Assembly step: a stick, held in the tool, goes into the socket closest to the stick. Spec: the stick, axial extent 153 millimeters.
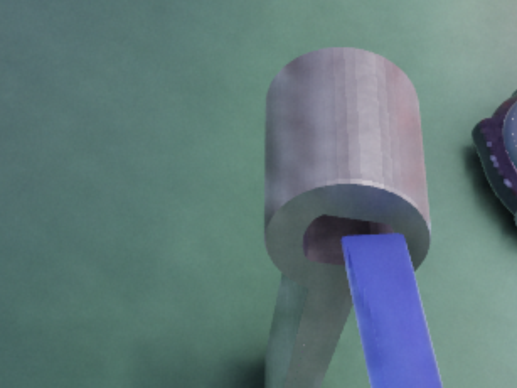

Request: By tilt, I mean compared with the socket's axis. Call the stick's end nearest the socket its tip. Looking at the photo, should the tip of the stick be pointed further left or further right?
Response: It should be pointed further right.
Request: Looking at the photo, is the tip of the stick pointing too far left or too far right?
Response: It's pointing too far left.
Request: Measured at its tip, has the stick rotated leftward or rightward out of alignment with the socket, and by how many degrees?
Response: Leftward, 7°
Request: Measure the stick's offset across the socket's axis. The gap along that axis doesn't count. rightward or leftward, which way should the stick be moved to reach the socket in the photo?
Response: leftward
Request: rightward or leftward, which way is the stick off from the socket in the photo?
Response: rightward
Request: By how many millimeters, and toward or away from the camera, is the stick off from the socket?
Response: 4.4 mm toward the camera.
